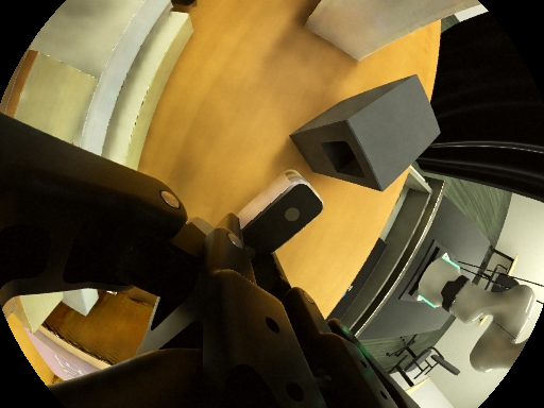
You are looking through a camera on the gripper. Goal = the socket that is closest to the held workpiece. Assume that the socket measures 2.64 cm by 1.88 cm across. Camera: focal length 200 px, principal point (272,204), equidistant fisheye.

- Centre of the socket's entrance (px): (341,159)
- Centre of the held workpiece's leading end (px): (309,183)
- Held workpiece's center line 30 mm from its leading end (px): (258,228)
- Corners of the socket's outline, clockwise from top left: (319,142), (346,140), (366,179), (337,172)
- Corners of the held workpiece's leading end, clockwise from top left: (293,166), (305,178), (328,205), (311,188)
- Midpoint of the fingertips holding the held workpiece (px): (237,242)
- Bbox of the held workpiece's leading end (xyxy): [293, 166, 328, 205]
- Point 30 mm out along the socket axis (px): (290,198)
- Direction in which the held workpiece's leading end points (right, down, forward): [0.73, -0.65, -0.18]
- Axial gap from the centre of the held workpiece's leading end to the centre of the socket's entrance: 20.2 mm
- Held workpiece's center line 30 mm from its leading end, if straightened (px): (253,226)
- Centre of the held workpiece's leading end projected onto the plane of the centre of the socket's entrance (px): (343,157)
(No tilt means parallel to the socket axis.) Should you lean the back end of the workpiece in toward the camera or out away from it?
toward
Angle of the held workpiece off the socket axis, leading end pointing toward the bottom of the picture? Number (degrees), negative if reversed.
-4
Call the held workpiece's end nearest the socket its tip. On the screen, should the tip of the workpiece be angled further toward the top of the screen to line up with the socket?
No
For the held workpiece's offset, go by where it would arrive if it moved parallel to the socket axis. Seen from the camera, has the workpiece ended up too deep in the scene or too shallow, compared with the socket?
Too shallow
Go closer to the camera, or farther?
Farther.
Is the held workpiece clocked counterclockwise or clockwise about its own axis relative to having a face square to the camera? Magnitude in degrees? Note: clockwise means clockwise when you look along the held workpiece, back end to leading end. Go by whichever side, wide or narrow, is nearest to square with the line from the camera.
Clockwise, 20 degrees
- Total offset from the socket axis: 2.3 mm
